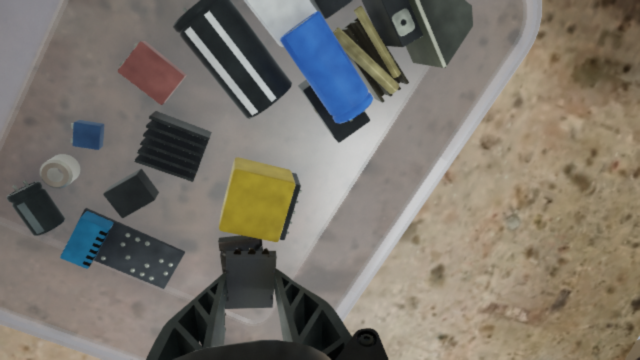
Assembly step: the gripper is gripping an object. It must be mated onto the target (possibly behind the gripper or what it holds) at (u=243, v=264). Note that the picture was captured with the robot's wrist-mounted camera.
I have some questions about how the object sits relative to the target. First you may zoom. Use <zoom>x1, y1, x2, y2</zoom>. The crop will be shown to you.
<zoom>180, 180, 340, 340</zoom>
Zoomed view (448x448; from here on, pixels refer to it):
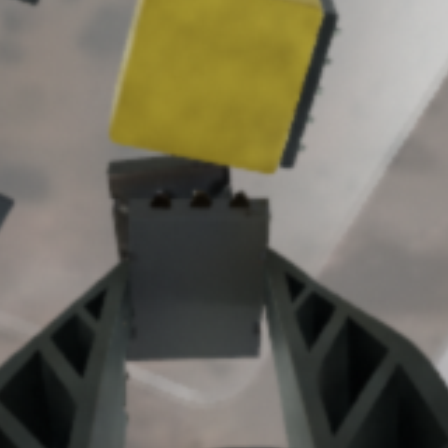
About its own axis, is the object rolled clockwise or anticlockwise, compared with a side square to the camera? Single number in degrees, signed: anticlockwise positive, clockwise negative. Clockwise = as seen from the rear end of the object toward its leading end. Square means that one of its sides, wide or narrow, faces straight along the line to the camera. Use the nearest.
-4
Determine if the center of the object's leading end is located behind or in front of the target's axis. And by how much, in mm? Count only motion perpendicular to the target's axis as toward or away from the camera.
In front, 6.9 mm
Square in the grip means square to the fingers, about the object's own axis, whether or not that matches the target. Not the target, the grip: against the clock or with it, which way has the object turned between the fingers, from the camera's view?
with
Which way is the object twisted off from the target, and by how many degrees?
Clockwise, 8°
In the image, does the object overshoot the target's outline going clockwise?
Yes.
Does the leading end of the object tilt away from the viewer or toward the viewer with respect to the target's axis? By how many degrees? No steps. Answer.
Toward, 7 degrees
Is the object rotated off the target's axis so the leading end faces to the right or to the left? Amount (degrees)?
Left, 1 degree
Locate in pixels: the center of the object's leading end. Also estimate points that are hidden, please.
[196, 269]
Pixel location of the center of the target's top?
[176, 236]
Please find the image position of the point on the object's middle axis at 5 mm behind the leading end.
[196, 291]
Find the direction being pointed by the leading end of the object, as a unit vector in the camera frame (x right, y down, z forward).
[-0.16, -0.43, 0.89]
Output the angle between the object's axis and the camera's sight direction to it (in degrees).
38 degrees
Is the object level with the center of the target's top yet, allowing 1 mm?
No
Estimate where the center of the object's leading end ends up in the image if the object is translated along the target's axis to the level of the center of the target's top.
[195, 198]
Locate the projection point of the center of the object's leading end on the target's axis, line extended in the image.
[175, 311]
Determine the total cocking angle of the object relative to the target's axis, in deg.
7 degrees
